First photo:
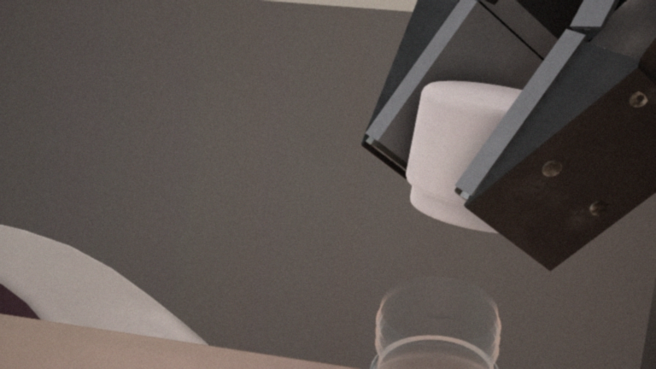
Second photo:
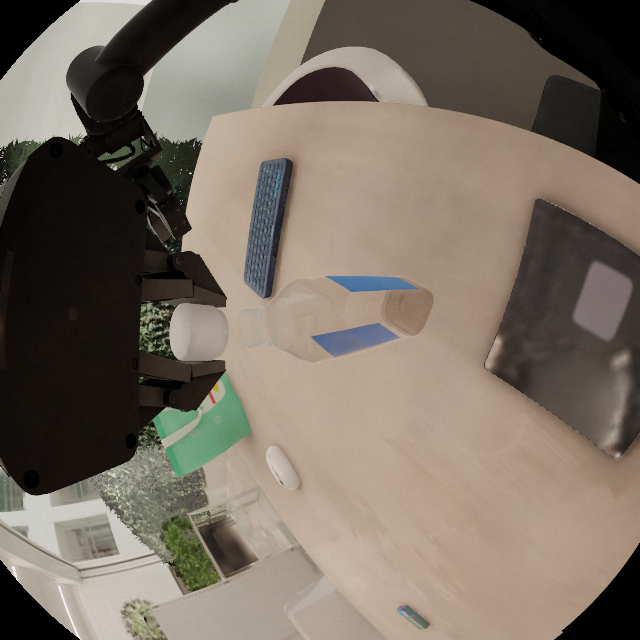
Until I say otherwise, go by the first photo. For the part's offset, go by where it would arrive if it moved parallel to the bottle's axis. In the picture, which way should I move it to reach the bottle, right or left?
left
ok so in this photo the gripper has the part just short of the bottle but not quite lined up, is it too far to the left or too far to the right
too far to the right
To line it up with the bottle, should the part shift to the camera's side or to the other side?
the camera's side
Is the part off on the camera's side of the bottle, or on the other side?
the other side
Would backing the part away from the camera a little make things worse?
Yes
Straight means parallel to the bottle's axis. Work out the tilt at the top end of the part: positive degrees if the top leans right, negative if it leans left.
+6.0°
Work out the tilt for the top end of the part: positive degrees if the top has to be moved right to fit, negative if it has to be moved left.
-6.0°
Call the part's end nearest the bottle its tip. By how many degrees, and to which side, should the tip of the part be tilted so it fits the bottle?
6.0° to the right
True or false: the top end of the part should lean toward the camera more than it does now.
True
